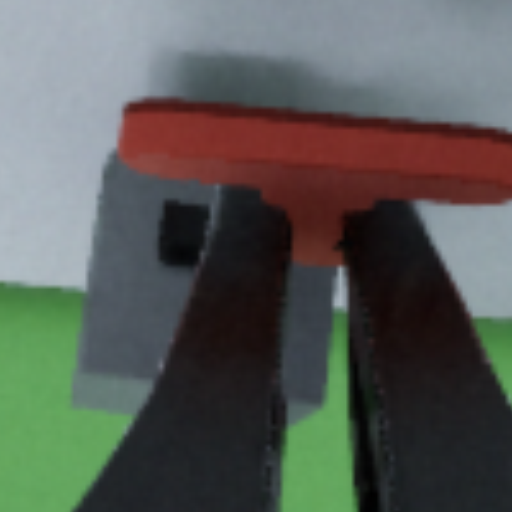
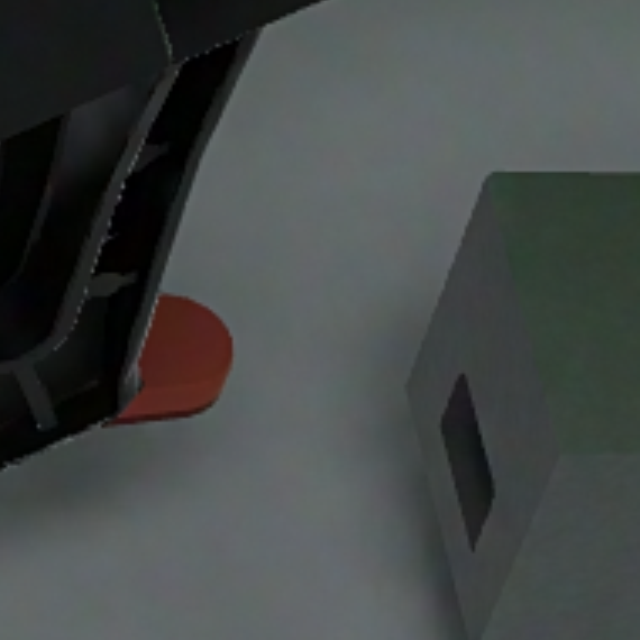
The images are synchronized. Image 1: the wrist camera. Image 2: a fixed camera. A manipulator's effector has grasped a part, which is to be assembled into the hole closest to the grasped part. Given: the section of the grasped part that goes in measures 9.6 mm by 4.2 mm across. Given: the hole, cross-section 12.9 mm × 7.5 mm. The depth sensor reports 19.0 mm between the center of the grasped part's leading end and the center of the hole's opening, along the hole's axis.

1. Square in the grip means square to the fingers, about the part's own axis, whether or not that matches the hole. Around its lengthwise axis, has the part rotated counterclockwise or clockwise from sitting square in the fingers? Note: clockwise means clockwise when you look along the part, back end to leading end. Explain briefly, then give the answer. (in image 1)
Across its leading end, its midline runs from [281, 243] to [348, 249]
Square in the fingers, that would run from [280, 246] to [348, 246]
So it's rolled about 5° clockwise
Final answer: Clockwise
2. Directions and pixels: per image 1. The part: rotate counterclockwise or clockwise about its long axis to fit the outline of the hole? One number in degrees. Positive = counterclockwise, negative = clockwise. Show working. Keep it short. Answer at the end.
Across its leading end, its midline runs from [281, 243] to [348, 249]
Matched to the hole, that would run from [281, 242] to [348, 249]
So it's rolled about 1° counterclockwise
Final answer: -1
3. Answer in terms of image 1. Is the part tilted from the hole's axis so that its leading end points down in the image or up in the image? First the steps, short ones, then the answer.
Leading end at [314, 246]
30 mm back along its center line: [317, 181]
If it were straight, that would be at [383, 168]
The difference has a component of 14.4 px down in the image
At about 11.62 px/mm, that's 14.4 / 11.62 = 1.2 mm
Its back end leans asin(1.2 / 30) = 2° that way, so its leading end points up in the image
Final answer: Up
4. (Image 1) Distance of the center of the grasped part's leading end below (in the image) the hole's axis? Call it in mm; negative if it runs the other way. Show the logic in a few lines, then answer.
Leading end at [314, 246], hole at [215, 239]
Gap along the axis ≈ 19.0 mm
Pushed straight in, it lands at [282, 282]
Its miss has a component of 38.5 px down in the image
Scale that way ≈ 8.58 px/mm
Offset = 38.5 / 8.58 = 4.5 mm
Final answer: 4.5
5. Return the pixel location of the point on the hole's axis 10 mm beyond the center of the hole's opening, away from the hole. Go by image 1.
[227, 219]
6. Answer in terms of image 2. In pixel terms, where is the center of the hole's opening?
[467, 458]
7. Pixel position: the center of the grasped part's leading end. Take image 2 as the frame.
[226, 347]
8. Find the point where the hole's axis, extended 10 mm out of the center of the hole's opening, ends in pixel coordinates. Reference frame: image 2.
[345, 459]
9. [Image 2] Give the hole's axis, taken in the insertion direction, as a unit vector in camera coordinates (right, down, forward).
[0.96, -0.02, 0.28]
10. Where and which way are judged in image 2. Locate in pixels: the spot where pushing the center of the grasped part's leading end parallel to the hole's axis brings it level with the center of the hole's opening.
[458, 347]
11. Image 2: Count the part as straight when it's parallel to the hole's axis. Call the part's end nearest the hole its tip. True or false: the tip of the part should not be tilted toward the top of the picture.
True
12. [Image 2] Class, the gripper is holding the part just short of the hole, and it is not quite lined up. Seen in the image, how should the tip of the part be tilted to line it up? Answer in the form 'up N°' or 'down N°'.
down 6°
